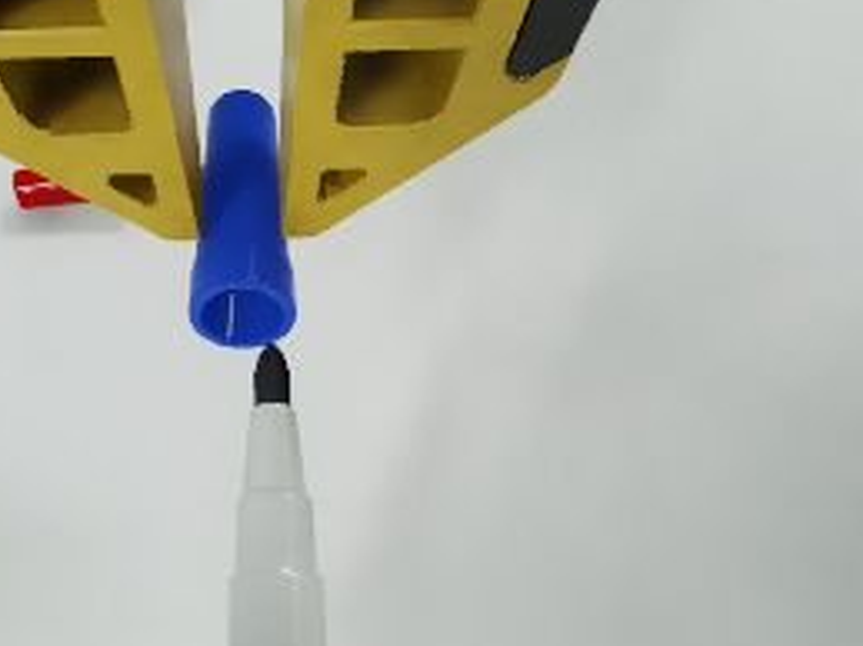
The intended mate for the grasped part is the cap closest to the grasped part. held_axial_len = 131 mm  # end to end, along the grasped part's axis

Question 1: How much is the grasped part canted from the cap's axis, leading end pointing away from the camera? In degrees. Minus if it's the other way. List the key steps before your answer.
If it were straight, the grasped part would be seen about 54° from end-on
It's seen about 66° from end-on
Its tail end leans 66 - 54 = 12° away from the camera, so its leading end points toward the camera
=> -12

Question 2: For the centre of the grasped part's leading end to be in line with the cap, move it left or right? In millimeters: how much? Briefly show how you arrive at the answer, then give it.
Leading end at (271, 344), cap at (242, 317)
Gap along the axis ≈ 5.2 mm
Pushed straight in, it lands at (270, 309)
Its miss has a component of 28.2 px right
Scale that way ≈ 7.92 px/mm
Offset = 28.2 / 7.92 = 3.6 mm
=> left, 3.6 mm

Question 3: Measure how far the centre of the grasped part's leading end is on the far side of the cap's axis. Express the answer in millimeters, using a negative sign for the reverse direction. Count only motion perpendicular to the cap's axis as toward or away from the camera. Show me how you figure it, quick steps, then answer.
Leading end at (271, 344), cap at (242, 317)
Gap along the axis ≈ 5.2 mm
Pushed straight in, it lands at (270, 309)
Its miss has a component of 8.2 px toward the camera
Scale that way ≈ 5.01 px/mm
Offset = 8.2 / 5.01 = 1.6 mm
=> -1.6
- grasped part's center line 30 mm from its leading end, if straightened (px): (275, 573)
